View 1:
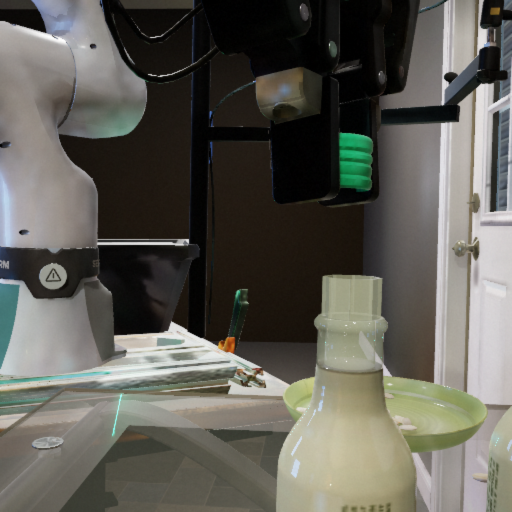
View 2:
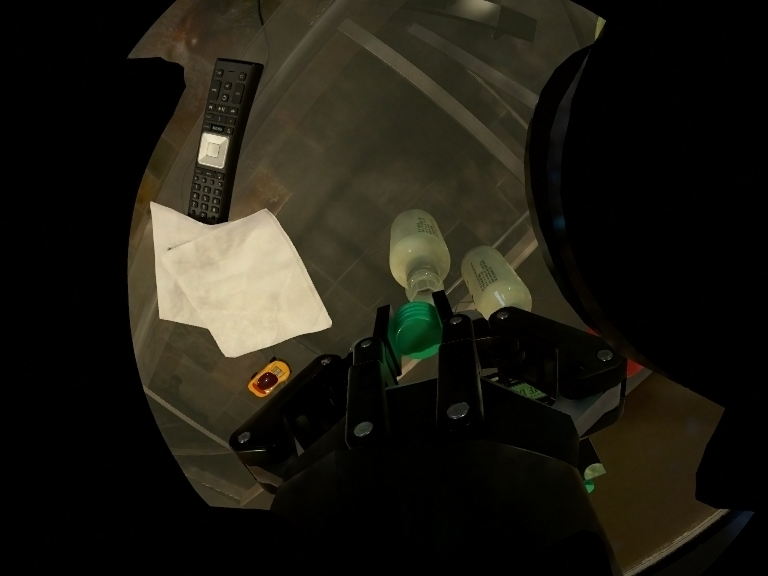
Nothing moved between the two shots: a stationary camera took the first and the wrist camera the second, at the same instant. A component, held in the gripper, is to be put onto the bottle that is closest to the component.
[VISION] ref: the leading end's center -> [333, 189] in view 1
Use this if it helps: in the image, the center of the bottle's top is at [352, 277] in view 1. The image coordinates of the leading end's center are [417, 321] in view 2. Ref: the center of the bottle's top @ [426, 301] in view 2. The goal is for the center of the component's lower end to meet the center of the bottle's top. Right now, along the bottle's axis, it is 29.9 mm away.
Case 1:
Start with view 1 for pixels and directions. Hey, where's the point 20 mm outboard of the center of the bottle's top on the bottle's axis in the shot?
[353, 219]
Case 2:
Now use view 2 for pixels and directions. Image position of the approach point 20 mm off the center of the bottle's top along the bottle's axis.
[429, 317]
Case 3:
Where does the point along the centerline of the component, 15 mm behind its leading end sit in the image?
[419, 337]
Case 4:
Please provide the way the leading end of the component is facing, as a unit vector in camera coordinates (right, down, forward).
[0.03, -0.43, 0.90]
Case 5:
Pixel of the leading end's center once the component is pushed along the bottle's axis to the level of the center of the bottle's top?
[415, 296]
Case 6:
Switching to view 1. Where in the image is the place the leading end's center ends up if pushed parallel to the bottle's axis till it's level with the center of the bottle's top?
[330, 277]
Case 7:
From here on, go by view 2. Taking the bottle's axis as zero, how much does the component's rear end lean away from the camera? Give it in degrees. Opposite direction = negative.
1
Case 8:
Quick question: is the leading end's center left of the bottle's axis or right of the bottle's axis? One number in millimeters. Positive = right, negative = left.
-7
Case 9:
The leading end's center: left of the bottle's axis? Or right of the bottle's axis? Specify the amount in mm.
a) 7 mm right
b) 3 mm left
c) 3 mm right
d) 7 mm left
d
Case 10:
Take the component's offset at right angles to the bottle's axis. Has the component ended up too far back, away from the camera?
No
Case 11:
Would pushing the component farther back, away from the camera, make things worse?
No
